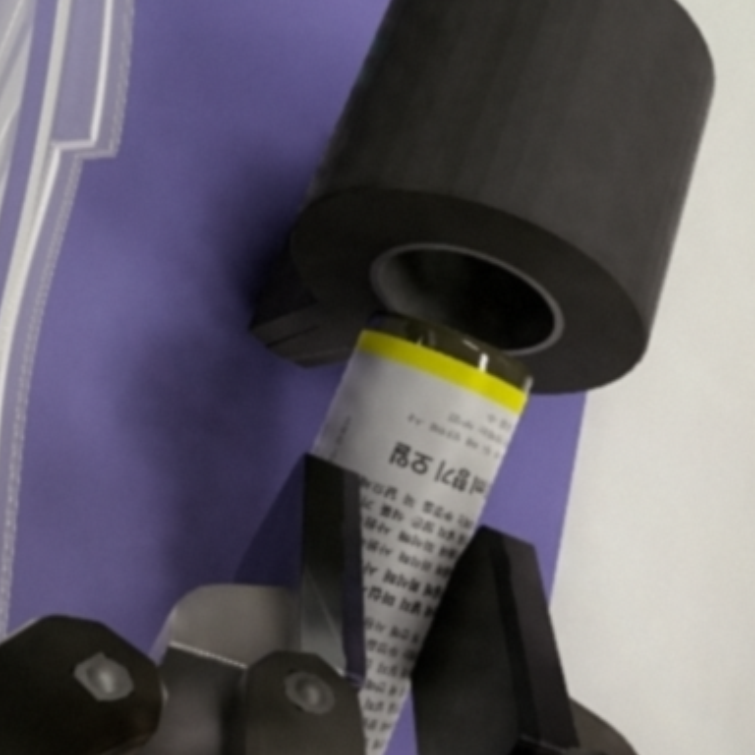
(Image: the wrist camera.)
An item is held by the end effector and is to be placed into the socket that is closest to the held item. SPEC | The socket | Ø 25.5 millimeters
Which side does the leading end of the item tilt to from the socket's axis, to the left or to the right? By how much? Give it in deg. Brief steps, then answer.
Leading end at (454, 340)
30 mm back along its center line: (370, 549)
If it were straight, that would be at (384, 543)
The difference has a component of 12.2 px to the left
At about 7.8 px/mm, that's 12.2 / 7.8 = 1.6 mm
Its back end leans asin(1.6 / 30) = 3° that way, so its leading end points to the right
Answer: right, 3°
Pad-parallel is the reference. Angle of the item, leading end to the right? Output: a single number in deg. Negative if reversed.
0
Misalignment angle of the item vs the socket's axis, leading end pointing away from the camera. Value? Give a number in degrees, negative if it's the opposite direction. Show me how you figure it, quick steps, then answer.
If it were straight, the item would be seen about 63° from end-on
It's seen about 83° from end-on
Its back end leans 83 - 63 = 20° further from the camera, so its leading end points nearer to the camera
Answer: -20
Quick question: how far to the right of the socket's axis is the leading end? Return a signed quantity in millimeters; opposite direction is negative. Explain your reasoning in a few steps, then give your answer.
Leading end at (454, 340), socket at (465, 302)
Gap along the axis ≈ 6.1 mm
Pushed straight in, it lands at (467, 302)
Its miss has a component of 1.7 px to the right
Scale that way ≈ 7.27 px/mm
Offset = 1.7 / 7.27 = 0.2 mm
Answer: 0.2
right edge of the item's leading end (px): (535, 372)
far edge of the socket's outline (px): (452, 341)
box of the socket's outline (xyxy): [378, 248, 554, 350]
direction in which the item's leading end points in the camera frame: [0.37, -0.92, 0.14]
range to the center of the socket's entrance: 18.2 cm
